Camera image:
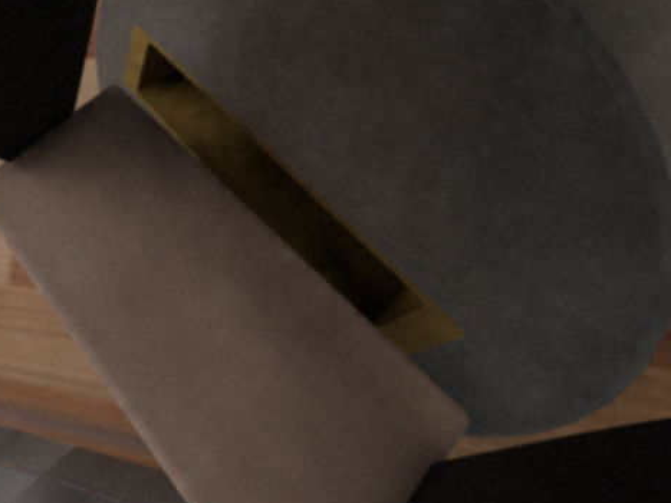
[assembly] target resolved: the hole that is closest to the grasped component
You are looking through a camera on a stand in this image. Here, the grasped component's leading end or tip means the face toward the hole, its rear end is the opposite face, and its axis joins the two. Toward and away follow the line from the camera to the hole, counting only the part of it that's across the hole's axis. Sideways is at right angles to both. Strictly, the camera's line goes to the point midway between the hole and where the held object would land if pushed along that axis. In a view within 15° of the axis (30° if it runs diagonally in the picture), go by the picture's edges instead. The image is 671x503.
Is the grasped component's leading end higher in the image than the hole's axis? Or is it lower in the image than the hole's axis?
Lower
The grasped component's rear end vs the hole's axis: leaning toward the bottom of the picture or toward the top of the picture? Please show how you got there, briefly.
Leading end at (247, 228)
20 mm back along its center line: (145, 326)
If it were straight, that would be at (141, 308)
The difference has a component of 19.4 px toward the bottom of the picture
At about 8.33 px/mm, that's 19.4 / 8.33 = 2.3 mm
Its rear end leans asin(2.3 / 20) = 7° that way, so its leading end points toward the top of the picture
So: Down
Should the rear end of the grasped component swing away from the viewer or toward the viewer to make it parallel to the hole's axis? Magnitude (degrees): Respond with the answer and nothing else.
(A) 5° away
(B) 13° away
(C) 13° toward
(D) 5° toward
C
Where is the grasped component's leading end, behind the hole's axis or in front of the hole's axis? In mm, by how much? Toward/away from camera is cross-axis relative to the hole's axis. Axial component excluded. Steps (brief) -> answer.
Leading end at (247, 228), hole at (245, 172)
Gap along the axis ≈ 11.7 mm
Pushed straight in, it lands at (296, 191)
Its miss has a component of 27.5 px toward the viewer
Scale that way ≈ 3.87 px/mm
Offset = 27.5 / 3.87 = 7.1 mm
So: 7.1 mm in front
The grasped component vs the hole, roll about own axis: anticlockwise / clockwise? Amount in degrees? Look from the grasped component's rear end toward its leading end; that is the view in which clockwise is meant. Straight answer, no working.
0°
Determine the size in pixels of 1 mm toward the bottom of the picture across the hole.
5.8
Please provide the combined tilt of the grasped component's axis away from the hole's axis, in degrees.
15
